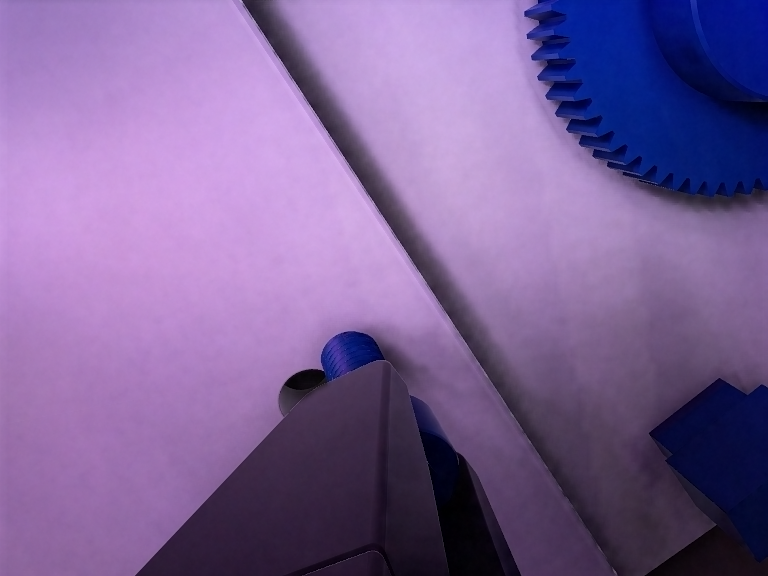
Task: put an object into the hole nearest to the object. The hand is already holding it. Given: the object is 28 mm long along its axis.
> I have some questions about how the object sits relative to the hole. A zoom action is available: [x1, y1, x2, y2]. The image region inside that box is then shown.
[260, 160, 560, 460]
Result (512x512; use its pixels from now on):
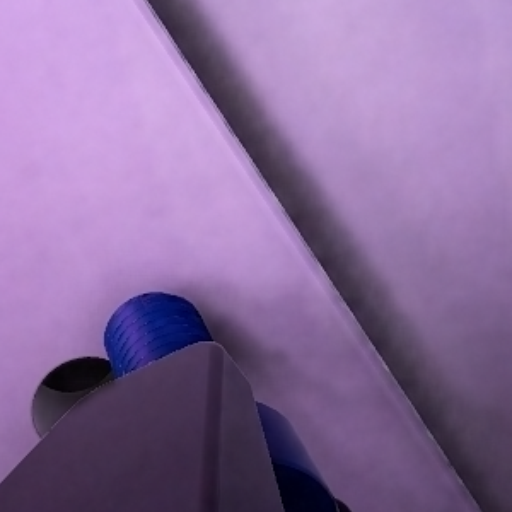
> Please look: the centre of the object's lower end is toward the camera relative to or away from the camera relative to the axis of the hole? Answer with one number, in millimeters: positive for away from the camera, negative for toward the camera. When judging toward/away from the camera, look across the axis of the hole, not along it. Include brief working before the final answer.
Leading end at (153, 333), hole at (87, 409)
Gap along the axis ≈ 2.3 mm
Pushed straight in, it lands at (149, 324)
Its miss has a component of 59.2 px toward the camera
Scale that way ≈ 11.07 px/mm
Offset = 59.2 / 11.07 = 5.3 mm
Answer: -5.3
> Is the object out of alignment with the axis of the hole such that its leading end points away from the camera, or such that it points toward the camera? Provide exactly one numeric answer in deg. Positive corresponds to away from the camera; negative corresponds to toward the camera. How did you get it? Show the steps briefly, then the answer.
If it were straight, the object would be seen about 23° from end-on
It's seen about 30° from end-on
Its back end leans 30 - 23 = 7° away from the camera, so its leading end points toward the camera
Answer: -7
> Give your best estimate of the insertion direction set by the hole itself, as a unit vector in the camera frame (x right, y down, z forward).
[-0.20, -0.26, 0.94]
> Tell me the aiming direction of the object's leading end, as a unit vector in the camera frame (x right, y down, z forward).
[-0.25, -0.38, 0.89]
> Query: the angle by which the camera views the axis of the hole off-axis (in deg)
25
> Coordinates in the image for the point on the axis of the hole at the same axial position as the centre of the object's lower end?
(90, 420)
